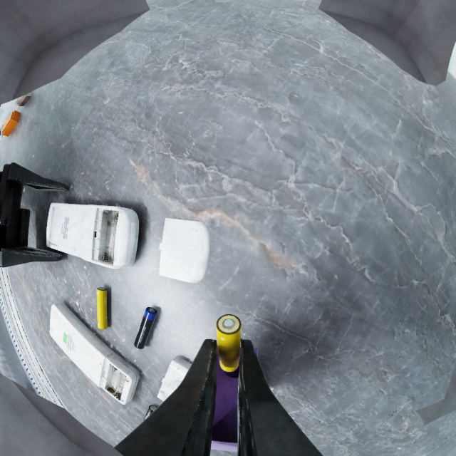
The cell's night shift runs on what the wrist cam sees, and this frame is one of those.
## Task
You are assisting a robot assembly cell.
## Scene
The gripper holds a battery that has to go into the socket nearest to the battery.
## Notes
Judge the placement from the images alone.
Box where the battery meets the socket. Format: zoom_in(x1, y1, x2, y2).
zoom_in(190, 300, 290, 400)
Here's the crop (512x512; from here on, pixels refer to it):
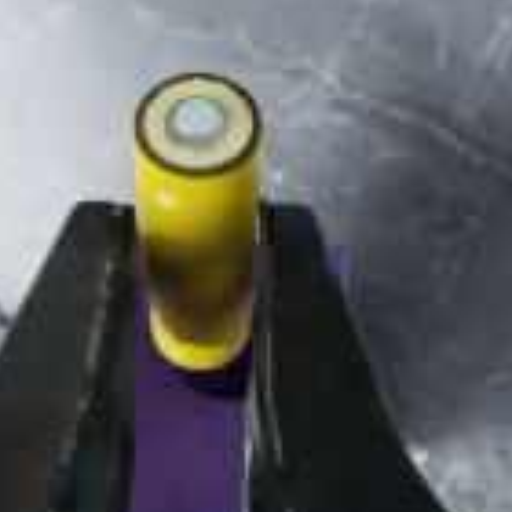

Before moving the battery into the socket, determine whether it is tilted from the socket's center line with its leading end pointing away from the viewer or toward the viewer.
away

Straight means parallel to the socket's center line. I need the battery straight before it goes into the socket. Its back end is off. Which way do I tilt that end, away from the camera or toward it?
Away from the camera.

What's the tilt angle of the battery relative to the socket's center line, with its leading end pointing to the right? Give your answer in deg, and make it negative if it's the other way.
0

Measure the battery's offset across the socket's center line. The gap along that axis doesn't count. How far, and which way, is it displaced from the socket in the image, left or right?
3.3 mm left

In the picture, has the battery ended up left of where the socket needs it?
Yes
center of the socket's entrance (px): (232, 341)
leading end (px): (201, 331)
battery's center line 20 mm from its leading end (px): (199, 251)
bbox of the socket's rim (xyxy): [162, 286, 302, 400]
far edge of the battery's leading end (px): (201, 290)
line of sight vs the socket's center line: 30°
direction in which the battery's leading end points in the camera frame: [0.01, 0.84, 0.53]
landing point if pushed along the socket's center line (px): (201, 345)
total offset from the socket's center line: 3.3 mm
